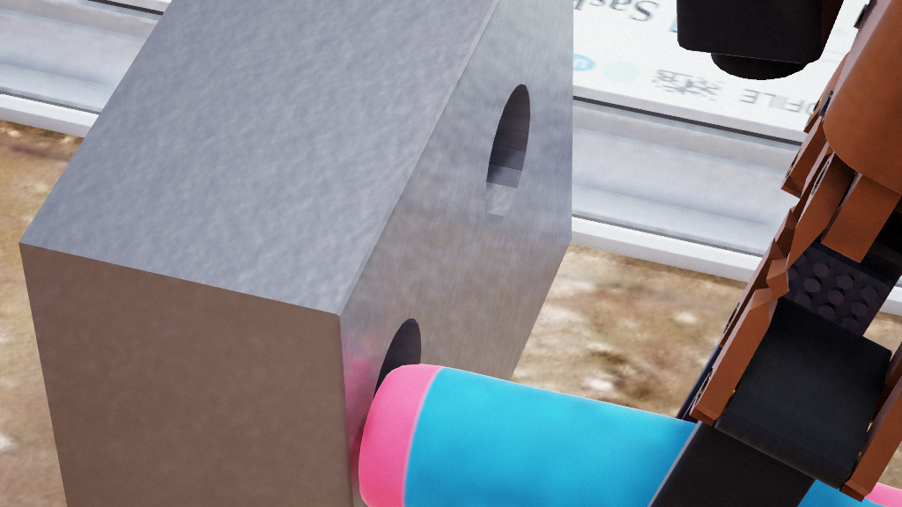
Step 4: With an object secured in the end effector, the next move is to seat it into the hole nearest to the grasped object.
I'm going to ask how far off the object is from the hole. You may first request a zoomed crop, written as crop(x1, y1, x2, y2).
crop(150, 7, 650, 507)
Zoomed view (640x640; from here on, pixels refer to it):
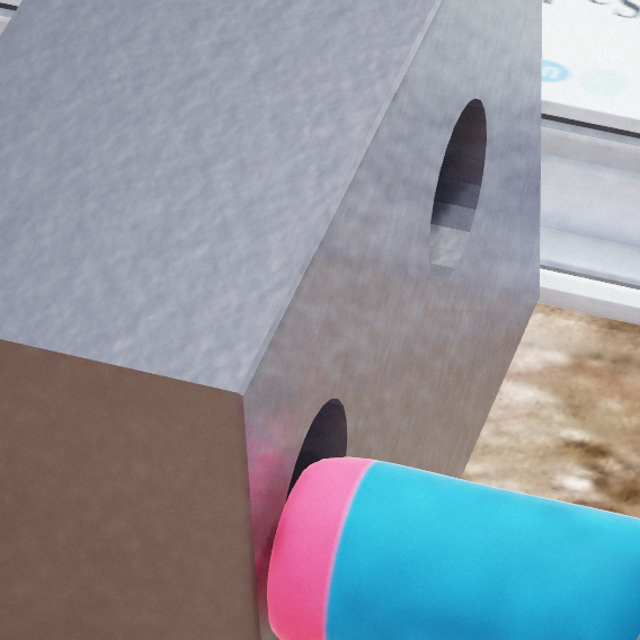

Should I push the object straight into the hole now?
Not yet. Shift the object 8.1 mm toward the top of the picture and 15.6 mm further from the camera. Then slide it straight in.
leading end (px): [290, 548]
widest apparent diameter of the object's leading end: 180 px
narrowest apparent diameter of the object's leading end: 42 px
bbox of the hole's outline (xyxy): [278, 398, 347, 600]
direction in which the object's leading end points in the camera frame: [-0.96, -0.19, 0.22]
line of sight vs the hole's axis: 75 deg
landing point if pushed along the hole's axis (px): [276, 545]
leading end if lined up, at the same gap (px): [327, 502]
